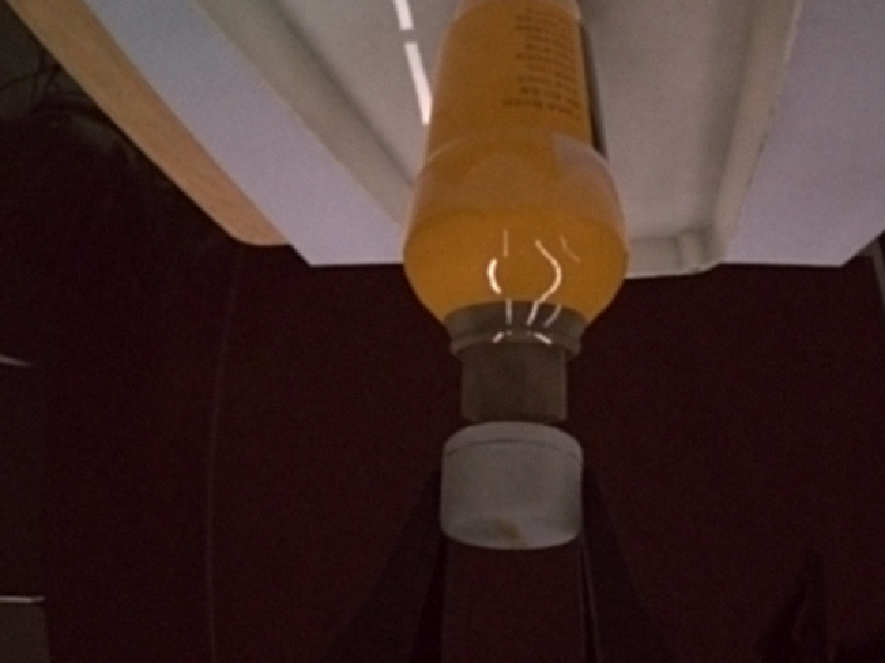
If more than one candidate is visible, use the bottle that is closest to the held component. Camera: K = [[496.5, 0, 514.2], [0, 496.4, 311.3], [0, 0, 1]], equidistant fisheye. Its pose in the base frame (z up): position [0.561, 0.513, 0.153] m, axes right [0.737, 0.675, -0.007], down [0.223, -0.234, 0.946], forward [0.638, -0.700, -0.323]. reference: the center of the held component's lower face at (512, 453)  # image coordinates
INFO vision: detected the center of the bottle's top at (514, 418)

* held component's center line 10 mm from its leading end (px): (511, 494)
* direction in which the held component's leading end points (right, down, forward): [0.02, -0.75, 0.66]
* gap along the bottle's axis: 9 mm
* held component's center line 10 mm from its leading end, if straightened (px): (512, 496)
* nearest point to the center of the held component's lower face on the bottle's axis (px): (514, 454)
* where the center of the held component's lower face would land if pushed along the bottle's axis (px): (513, 415)
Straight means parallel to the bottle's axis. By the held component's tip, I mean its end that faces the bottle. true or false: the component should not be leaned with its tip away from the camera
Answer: true
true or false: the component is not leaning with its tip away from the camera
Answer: false
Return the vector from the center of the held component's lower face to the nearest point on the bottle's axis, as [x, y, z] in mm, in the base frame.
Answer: [4.1, -3.9, 0.0]
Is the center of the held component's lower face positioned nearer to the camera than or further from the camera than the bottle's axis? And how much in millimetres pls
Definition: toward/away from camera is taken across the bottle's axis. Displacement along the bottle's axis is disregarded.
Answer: Unclear from this view: probably between 10 mm nearer and 3 mm further. I'd look again from closer, or from another side.
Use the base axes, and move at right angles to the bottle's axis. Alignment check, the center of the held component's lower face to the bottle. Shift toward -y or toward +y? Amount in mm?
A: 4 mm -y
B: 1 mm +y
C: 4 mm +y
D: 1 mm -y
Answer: A
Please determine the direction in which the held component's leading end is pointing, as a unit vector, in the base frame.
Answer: [0.27, -0.27, -0.93]
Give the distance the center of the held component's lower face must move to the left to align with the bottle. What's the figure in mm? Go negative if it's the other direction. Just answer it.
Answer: 0
